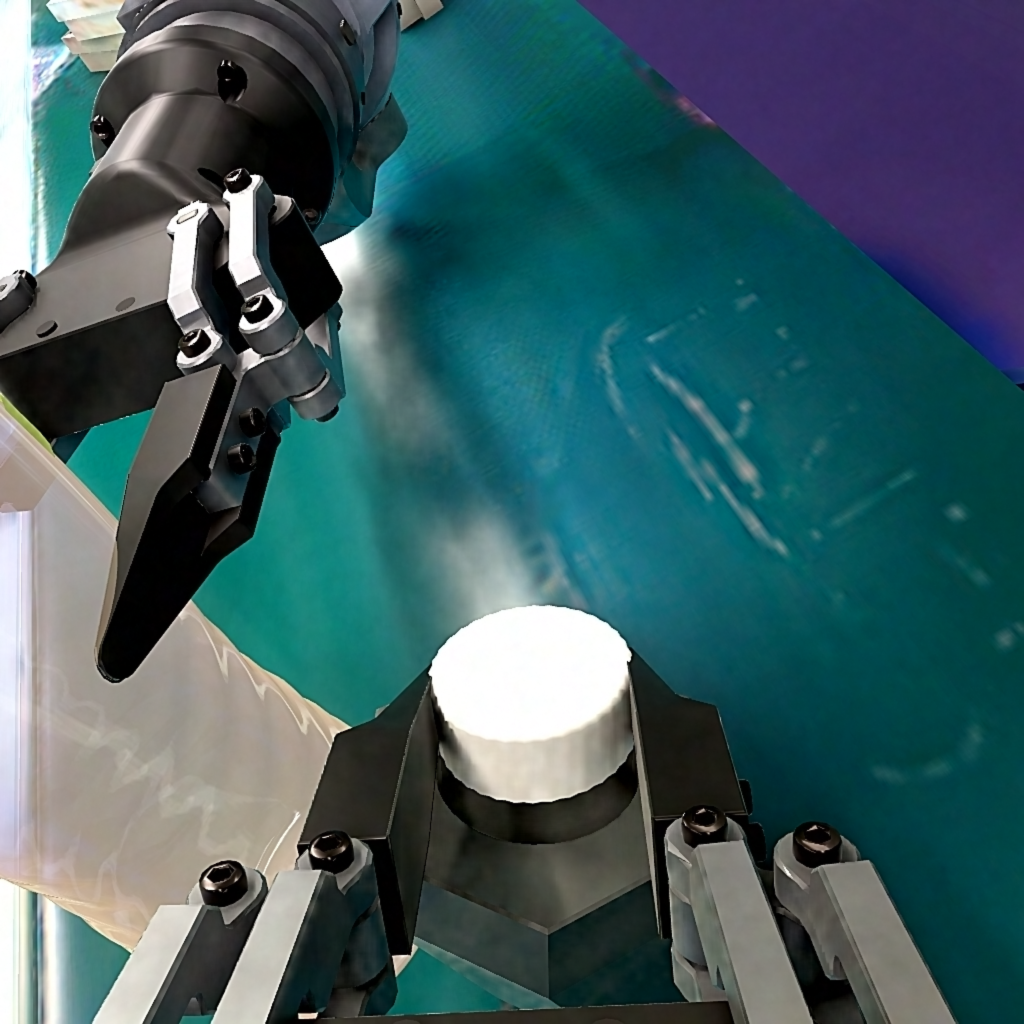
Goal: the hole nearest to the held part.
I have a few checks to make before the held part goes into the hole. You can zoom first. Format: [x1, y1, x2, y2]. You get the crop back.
[350, 510, 780, 940]
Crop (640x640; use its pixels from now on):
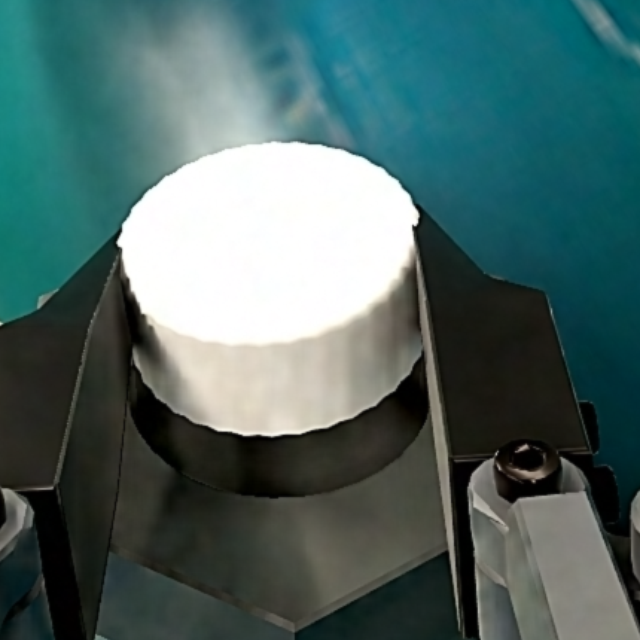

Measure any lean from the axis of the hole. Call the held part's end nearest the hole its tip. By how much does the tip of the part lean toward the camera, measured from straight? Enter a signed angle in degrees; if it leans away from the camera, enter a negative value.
-2°

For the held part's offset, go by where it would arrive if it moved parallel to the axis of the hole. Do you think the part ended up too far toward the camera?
Yes

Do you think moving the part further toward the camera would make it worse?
Yes

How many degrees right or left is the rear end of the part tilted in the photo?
5° left.

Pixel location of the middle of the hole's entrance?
[279, 380]

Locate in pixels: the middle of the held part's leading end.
[279, 324]

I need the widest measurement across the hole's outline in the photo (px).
305 px

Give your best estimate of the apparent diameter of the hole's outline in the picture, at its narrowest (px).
215 px

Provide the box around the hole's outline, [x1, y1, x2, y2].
[128, 282, 432, 498]

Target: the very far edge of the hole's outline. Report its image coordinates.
[277, 282]

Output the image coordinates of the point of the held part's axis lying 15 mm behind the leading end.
[266, 230]

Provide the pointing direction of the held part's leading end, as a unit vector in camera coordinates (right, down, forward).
[0.11, 0.85, 0.51]

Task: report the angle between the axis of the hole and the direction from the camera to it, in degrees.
47°

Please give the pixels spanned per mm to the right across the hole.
7.8

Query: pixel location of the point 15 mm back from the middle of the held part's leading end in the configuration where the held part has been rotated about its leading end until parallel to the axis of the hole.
[277, 227]

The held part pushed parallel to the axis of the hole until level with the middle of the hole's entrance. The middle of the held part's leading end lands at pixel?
[280, 391]

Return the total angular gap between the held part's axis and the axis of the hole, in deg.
5°
